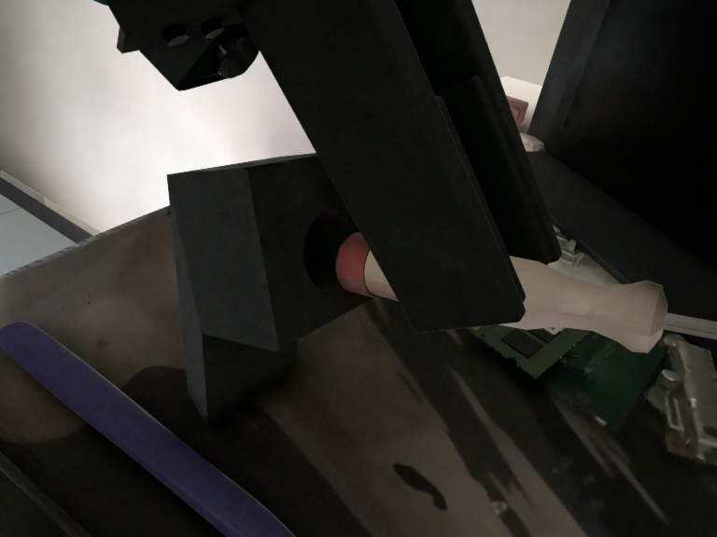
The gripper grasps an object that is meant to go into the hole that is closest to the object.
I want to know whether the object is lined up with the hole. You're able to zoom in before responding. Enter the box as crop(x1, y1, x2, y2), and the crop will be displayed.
crop(230, 80, 610, 460)
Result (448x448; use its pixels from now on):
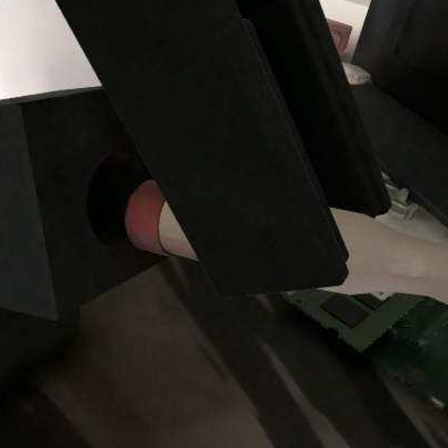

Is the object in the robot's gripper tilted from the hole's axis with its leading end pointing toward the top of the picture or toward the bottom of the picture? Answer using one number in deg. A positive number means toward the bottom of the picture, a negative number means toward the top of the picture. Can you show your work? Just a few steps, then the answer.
Leading end at x=141, y=213
50 mm back along its center line: x=384, y=259
If it were straight, that would be at x=382, y=231
The difference has a component of 28.9 px toward the bottom of the picture
At about 6.09 px/mm, that's 28.9 / 6.09 = 4.7 mm
Its tail end leans asin(4.7 / 50) = 5° that way, so its leading end points toward the top of the picture
Answer: -5

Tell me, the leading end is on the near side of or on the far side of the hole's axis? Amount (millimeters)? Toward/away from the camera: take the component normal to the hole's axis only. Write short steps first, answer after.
Leading end at x=141, y=213, hole at x=120, y=201
Gap along the axis ≈ 0.7 mm
Pushed straight in, it lands at x=139, y=213
Its miss has a component of 19.3 px to the far side
Scale that way ≈ 3.08 px/mm
Offset = 19.3 / 3.08 = 6.3 mm
Answer: 6.3 mm to the far side

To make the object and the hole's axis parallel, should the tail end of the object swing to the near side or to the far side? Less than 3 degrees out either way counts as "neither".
Near side
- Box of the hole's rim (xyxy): [87, 153, 150, 249]
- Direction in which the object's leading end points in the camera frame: [-0.82, -0.16, 0.55]
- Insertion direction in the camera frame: [-0.79, -0.07, 0.62]
